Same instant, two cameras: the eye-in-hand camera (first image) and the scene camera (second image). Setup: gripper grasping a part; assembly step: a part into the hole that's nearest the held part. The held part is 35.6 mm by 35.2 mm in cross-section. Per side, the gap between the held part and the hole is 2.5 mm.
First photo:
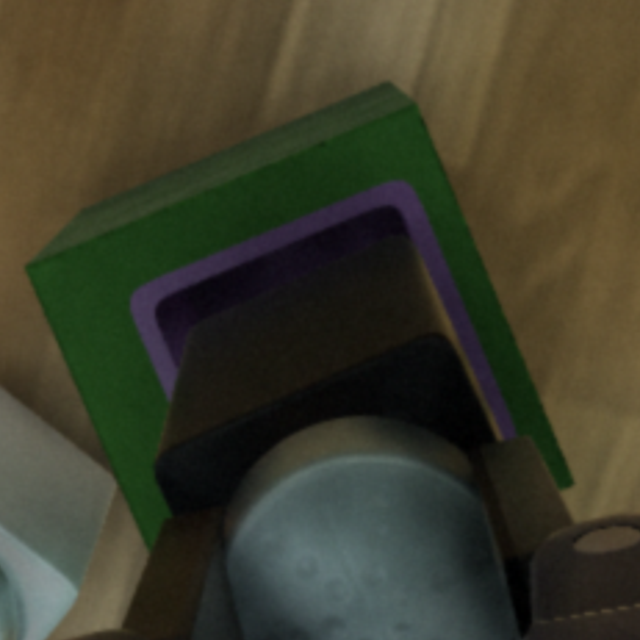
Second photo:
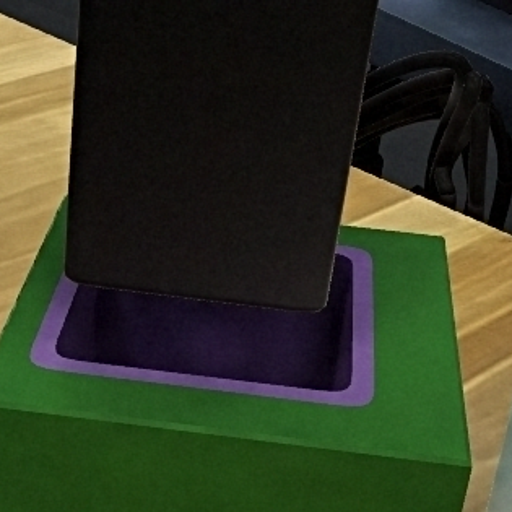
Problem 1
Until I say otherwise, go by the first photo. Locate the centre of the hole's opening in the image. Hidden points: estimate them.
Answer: [324, 372]
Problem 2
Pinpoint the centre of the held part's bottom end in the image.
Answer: [344, 385]
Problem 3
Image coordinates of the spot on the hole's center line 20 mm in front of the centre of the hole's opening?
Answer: [328, 411]
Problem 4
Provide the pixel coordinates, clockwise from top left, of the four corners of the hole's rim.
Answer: [148, 303], [397, 198], [499, 441], [252, 544]
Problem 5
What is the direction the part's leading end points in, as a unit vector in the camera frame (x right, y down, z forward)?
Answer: [-0.01, -0.10, 0.99]
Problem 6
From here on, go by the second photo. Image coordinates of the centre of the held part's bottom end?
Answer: [201, 249]
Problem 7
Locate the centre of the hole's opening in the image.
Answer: [214, 302]
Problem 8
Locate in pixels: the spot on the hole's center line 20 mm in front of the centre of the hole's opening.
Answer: [226, 177]
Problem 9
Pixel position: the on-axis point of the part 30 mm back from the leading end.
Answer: [225, 45]
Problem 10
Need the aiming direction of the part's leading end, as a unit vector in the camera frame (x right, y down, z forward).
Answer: [-0.09, 0.86, 0.49]
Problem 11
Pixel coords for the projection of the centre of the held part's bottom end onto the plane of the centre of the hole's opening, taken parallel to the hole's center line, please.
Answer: [197, 297]
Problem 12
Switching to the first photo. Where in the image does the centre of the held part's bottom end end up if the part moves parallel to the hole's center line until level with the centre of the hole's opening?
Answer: [342, 370]
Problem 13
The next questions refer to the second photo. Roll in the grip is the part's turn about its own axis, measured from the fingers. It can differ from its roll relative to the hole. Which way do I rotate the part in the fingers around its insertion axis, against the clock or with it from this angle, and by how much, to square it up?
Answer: With the clock, 11°
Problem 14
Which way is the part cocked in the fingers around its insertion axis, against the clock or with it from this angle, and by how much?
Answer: Against the clock, 11°
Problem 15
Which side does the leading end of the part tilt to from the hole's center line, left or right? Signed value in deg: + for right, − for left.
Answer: -1
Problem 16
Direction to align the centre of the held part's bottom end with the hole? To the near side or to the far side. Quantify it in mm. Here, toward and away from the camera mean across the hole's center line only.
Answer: near side, 0.9 mm
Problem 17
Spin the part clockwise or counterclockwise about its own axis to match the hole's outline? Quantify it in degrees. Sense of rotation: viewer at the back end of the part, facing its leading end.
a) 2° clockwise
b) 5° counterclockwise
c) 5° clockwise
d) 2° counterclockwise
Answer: a
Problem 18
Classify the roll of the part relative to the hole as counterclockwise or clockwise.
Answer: counterclockwise
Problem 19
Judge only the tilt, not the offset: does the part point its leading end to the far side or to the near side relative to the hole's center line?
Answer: near side
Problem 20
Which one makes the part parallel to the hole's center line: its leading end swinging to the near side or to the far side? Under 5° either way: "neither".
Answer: neither
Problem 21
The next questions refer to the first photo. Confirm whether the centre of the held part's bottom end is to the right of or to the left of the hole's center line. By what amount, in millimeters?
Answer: right, 2.7 mm
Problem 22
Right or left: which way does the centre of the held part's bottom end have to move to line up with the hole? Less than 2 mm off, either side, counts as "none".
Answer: left
